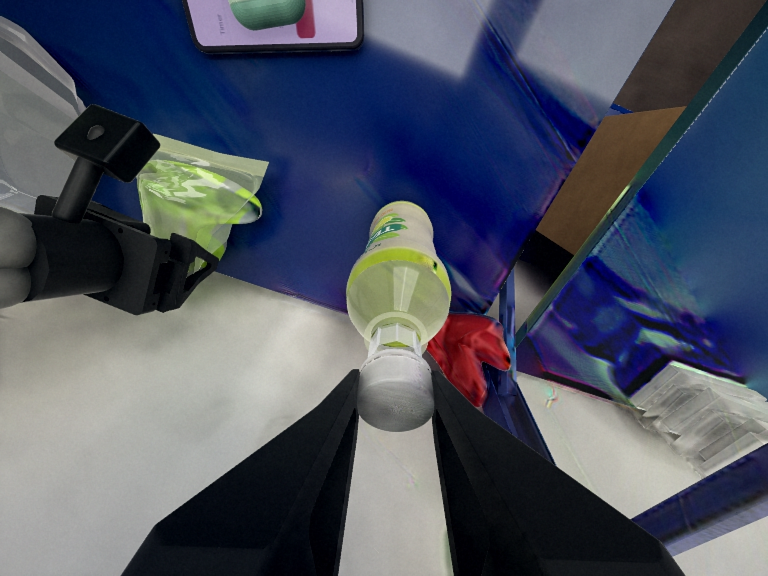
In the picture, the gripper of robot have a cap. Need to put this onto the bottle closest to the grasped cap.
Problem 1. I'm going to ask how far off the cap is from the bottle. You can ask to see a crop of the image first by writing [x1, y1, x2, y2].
[340, 300, 460, 420]
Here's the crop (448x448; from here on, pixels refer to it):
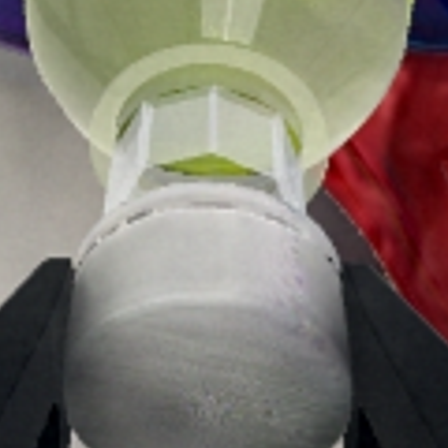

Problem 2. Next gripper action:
Shift the cap 2 mm to the near side. Then guide it straight on.
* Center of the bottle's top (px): (206, 223)
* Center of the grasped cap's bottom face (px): (207, 285)
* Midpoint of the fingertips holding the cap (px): (206, 304)
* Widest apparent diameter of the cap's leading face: 269 px
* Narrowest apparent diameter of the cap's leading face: 194 px
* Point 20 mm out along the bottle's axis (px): (202, 359)
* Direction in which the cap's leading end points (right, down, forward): [0.05, -0.48, 0.88]
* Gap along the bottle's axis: 8 mm
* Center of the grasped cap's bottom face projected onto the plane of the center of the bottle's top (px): (208, 235)
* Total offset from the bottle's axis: 2 mm
